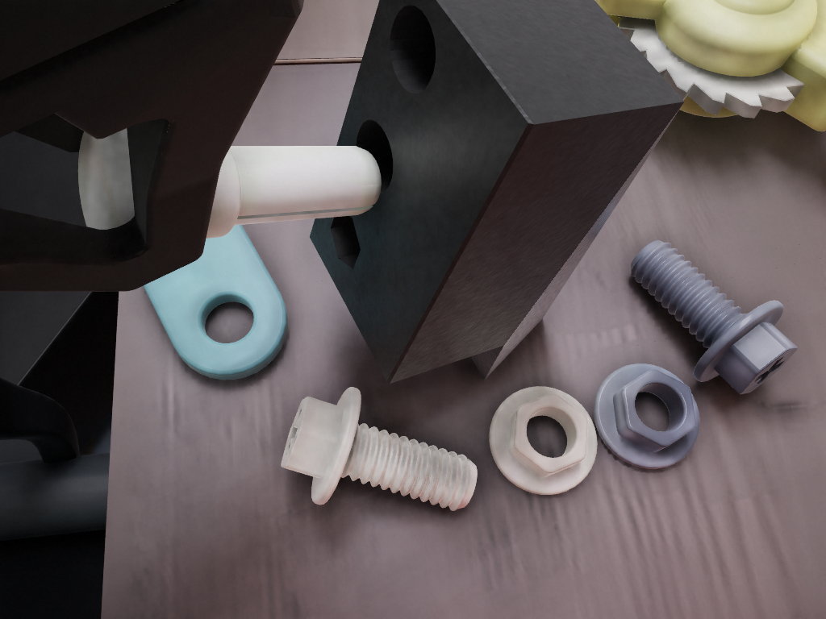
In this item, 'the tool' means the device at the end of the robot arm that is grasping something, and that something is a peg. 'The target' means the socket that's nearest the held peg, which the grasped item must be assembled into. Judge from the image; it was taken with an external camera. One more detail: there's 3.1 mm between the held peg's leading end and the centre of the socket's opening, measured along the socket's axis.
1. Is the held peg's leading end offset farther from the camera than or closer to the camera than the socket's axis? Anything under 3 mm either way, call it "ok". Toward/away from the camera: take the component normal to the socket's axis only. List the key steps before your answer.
Leading end at (364, 180), socket at (374, 157)
Gap along the axis ≈ 3.1 mm
Pushed straight in, it lands at (376, 178)
Its miss has a component of 0.6 px farther from the camera
Scale that way ≈ 2.23 px/mm
Offset = 0.6 / 2.23 = 0.3 mm
=> ok
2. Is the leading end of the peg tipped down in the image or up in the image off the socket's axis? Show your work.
Leading end at (364, 180)
50 mm back along its center line: (139, 189)
If it were straight, that would be at (126, 221)
The difference has a component of 29.1 px up in the image
At about 5.77 px/mm, that's 29.1 / 5.77 = 5.0 mm
Its rear end leans asin(5.0 / 50) = 6° that way, so its leading end points down in the image
=> down
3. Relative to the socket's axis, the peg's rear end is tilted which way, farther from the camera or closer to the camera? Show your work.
If it were straight, the peg would be seen about 62° from end-on
It's seen about 50° from end-on
Its rear end leans 62 - 50 = 12° closer to the camera, so its leading end points farther from the camera
=> closer
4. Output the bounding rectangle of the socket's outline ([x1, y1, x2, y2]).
[356, 119, 393, 193]
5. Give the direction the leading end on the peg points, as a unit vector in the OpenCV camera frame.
[0.72, -0.15, 0.67]
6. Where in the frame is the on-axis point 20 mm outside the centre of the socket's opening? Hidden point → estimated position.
(288, 170)
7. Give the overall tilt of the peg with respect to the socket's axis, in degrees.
13°
